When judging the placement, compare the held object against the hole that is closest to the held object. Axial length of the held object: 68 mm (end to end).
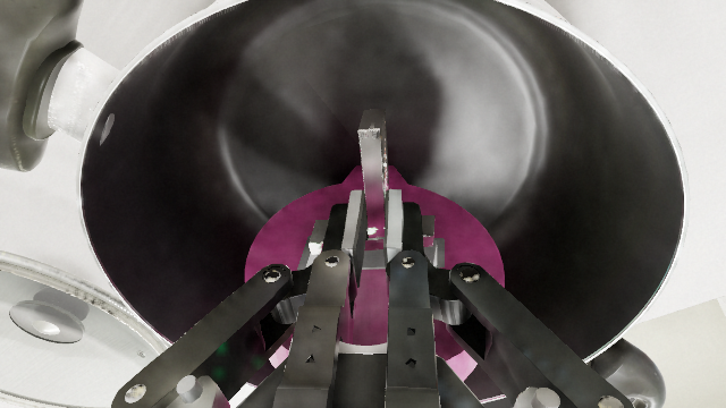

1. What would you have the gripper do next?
Tilt the held object's tail end 5 degrees right and 6 degrees farther from the camera, pivoting on its leading end. Then push it straight in.
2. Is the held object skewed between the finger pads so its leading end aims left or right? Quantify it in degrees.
1 degree right
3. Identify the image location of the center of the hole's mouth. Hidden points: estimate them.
(373, 253)
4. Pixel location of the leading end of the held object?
(373, 240)
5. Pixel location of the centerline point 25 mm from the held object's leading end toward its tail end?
(369, 203)
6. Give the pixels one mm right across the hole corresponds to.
2.1
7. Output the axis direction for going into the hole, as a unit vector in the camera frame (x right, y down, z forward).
[0.00, 0.77, 0.63]
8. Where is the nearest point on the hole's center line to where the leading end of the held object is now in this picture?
(374, 240)
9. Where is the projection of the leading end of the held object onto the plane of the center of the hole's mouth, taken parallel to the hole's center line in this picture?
(373, 253)
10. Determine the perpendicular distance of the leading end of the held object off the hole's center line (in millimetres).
0
